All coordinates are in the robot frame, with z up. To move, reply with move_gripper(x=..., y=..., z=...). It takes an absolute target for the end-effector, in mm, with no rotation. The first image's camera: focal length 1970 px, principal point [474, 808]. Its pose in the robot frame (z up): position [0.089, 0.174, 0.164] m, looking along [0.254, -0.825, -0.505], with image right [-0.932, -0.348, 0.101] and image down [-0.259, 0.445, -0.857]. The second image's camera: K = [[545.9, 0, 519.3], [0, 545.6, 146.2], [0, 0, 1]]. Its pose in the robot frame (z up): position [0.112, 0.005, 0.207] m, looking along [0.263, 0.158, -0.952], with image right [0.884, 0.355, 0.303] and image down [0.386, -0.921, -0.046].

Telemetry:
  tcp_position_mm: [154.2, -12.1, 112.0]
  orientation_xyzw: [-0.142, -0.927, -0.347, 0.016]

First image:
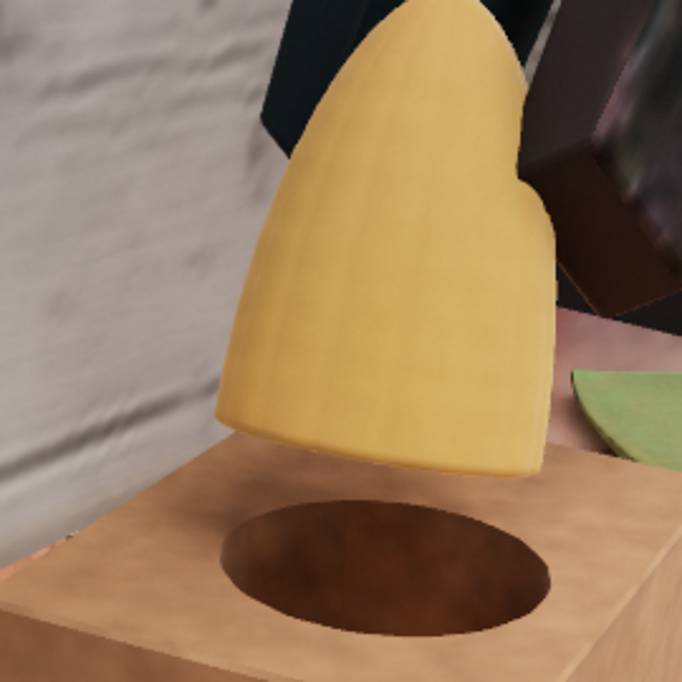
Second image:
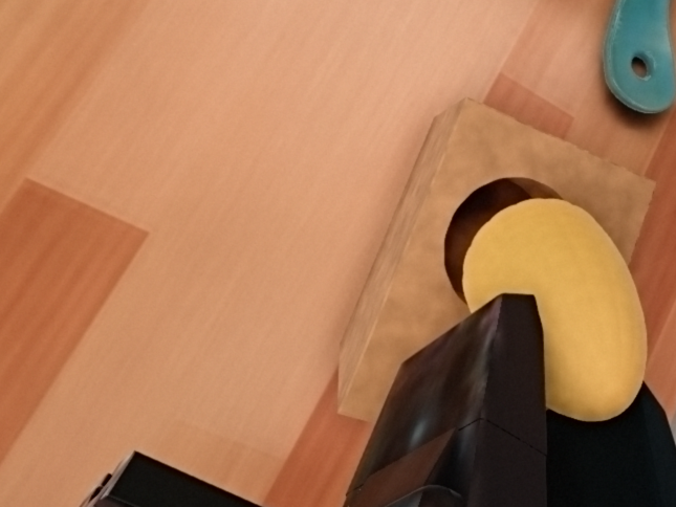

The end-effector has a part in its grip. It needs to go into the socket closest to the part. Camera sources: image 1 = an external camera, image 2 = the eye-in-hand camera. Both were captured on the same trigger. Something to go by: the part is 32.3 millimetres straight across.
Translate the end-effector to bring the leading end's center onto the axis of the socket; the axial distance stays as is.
move_gripper(x=151.3, y=-9.8, z=112.0)
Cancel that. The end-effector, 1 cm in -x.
move_gripper(x=144.2, y=-12.1, z=112.0)
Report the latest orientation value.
[-0.142, -0.927, -0.347, 0.016]
